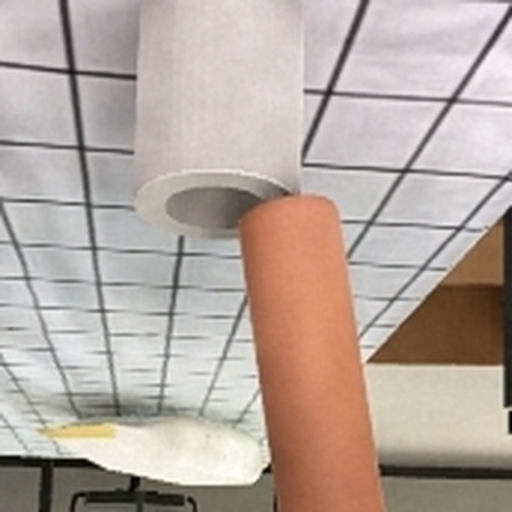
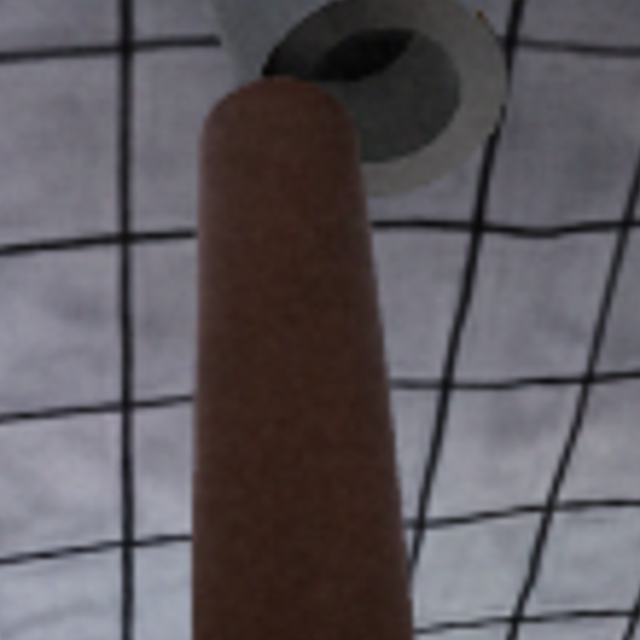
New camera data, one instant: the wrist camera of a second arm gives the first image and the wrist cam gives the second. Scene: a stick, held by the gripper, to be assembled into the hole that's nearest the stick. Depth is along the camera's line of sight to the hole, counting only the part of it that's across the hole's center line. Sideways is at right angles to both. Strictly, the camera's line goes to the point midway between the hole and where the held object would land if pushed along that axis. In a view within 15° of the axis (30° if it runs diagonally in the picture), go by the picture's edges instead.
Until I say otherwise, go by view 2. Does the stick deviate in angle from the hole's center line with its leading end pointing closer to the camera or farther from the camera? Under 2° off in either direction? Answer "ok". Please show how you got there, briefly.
Leading end at (278, 138)
50 mm back along its center line: (285, 316)
If it were straight, that would be at (345, 315)
The difference has a component of 18.6 px closer to the camera
At about 5.3 px/mm, that's 18.6 / 5.3 = 3.5 mm
Its tail end leans asin(3.5 / 50) = 4° that way, so its leading end points farther from the camera
Final answer: Farther
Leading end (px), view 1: (287, 213)
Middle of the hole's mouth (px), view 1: (216, 209)
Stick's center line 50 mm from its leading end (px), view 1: (317, 406)
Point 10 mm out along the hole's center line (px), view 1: (215, 246)
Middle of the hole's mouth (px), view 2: (382, 97)
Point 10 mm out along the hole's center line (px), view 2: (396, 126)
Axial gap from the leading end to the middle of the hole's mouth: 2.7 mm
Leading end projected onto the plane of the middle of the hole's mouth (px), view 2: (275, 130)
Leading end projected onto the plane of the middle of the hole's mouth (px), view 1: (287, 203)
